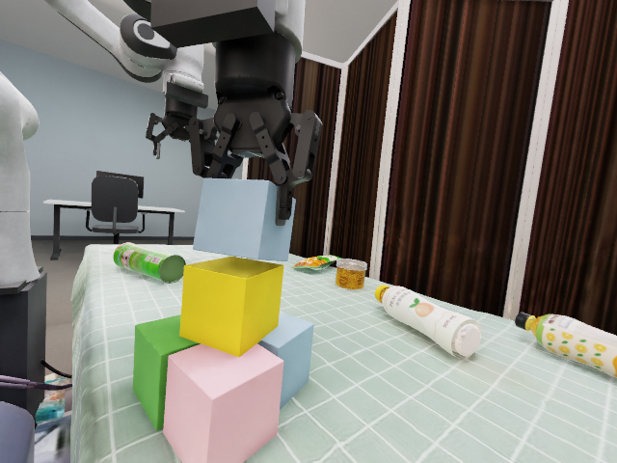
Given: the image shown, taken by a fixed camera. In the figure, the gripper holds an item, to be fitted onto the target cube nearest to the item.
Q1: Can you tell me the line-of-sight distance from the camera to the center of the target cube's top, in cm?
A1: 27.7 cm
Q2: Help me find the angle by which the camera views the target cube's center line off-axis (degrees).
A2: 77 degrees
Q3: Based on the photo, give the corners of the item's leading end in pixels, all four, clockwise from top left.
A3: (190,250), (233,254), (288,261), (258,260)
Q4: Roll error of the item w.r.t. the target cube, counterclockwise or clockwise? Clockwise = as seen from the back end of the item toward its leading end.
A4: Counterclockwise
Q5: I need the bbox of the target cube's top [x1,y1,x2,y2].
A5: [183, 255, 284, 278]
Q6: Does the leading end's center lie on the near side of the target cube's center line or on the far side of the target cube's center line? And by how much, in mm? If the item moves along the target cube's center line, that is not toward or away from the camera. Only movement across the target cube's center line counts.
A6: Can't tell exactly from this view: somewhere between 18.0 mm to the near side and 1.0 mm to the far side. A closer look or another angle would help.
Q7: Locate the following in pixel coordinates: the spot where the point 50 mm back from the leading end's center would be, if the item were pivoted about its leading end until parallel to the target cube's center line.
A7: (247,207)
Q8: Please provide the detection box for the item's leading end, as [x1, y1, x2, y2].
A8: [190, 250, 288, 261]
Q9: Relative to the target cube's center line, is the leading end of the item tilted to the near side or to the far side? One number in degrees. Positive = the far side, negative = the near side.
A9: -9
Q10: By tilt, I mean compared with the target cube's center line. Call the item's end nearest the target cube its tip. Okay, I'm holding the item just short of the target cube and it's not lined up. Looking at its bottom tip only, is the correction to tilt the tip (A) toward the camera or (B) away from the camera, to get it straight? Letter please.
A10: B
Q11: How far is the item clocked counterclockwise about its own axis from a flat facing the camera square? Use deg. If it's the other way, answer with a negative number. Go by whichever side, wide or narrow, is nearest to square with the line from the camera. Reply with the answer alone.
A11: -31
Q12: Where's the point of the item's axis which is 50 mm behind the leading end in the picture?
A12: (251,208)
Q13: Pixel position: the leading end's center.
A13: (243,256)
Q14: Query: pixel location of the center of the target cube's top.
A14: (238,264)
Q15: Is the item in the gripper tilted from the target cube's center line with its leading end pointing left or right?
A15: Left
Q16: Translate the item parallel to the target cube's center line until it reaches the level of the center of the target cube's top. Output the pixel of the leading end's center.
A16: (243,265)
